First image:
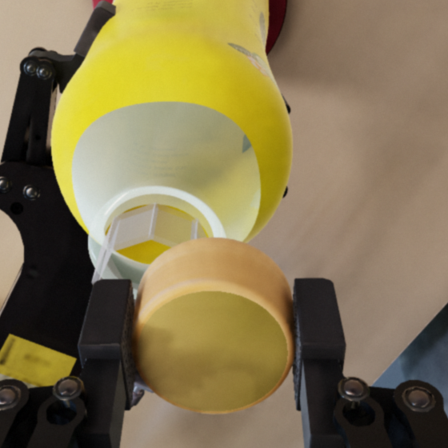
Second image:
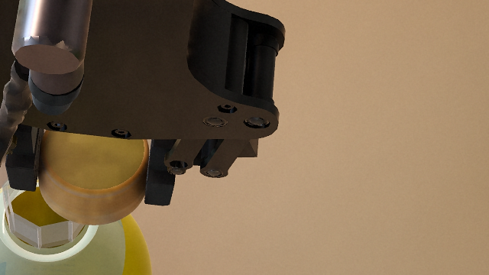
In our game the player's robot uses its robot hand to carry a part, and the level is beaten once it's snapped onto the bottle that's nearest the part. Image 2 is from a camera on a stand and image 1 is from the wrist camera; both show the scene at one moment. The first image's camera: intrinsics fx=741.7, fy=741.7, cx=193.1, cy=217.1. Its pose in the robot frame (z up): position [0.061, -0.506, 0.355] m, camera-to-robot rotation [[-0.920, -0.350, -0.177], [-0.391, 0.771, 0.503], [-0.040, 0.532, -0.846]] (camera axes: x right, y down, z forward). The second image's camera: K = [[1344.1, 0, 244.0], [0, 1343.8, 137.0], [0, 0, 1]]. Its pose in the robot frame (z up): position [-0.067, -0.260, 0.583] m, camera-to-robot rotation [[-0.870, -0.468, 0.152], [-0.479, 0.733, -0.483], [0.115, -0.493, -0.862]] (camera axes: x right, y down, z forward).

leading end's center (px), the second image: (93, 179)
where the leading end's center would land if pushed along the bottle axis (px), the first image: (214, 279)
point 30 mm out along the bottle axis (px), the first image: (138, 386)

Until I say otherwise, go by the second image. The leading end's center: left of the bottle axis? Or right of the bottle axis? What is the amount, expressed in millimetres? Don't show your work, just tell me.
right, 13 mm

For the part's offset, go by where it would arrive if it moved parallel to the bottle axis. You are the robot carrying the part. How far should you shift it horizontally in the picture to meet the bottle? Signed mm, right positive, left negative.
-13 mm
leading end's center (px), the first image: (214, 303)
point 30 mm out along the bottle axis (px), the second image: (45, 141)
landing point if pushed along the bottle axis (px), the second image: (92, 192)
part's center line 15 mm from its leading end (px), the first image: (212, 349)
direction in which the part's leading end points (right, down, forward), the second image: [-0.12, 0.56, 0.82]
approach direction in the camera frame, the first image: [0.04, -0.53, 0.85]
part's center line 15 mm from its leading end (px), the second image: (94, 150)
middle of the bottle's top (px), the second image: (46, 191)
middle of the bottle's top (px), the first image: (152, 284)

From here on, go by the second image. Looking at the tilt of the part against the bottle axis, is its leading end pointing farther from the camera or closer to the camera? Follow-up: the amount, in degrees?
closer, 5°

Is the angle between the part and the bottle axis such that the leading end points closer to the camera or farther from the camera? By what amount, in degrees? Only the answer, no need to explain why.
closer, 5°

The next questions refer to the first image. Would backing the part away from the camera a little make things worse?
No

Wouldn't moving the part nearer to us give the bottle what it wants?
No

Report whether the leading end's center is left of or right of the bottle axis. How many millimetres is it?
right, 13 mm

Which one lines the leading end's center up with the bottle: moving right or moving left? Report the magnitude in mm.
left, 13 mm

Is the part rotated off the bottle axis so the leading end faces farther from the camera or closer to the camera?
farther

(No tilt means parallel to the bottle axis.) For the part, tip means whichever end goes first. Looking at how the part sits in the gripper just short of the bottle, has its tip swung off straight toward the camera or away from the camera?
Its tip has swung 5° away from the camera.
